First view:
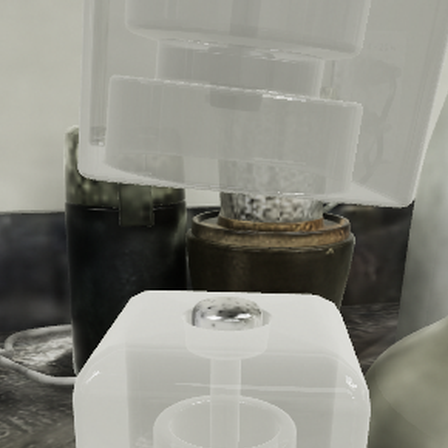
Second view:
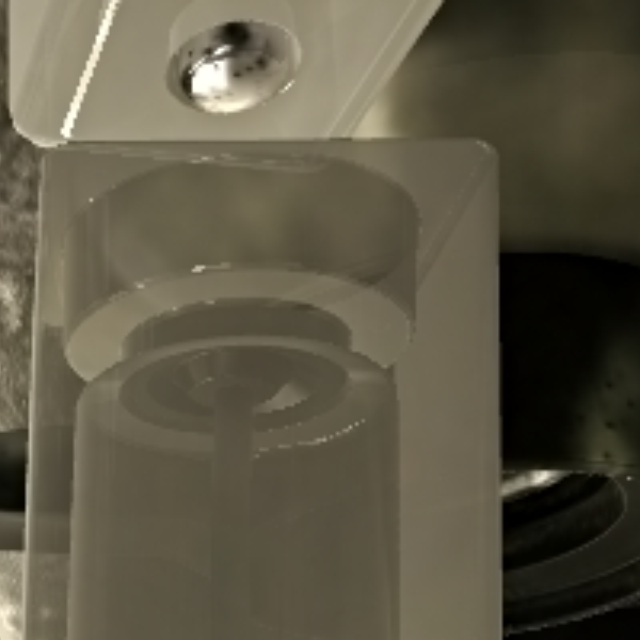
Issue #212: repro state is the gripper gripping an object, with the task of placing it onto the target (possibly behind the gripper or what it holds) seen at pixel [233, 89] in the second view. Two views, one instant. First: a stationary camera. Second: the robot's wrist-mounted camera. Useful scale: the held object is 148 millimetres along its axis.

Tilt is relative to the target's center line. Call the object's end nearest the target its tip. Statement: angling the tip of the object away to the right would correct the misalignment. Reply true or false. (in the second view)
false
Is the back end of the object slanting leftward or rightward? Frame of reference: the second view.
It slants leftward.
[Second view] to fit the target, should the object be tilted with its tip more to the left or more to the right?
left
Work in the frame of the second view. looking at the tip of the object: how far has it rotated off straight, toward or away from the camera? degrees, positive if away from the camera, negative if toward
-5°
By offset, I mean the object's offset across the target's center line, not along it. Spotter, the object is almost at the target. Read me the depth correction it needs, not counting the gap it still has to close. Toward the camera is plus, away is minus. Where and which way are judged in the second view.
-0.7 mm
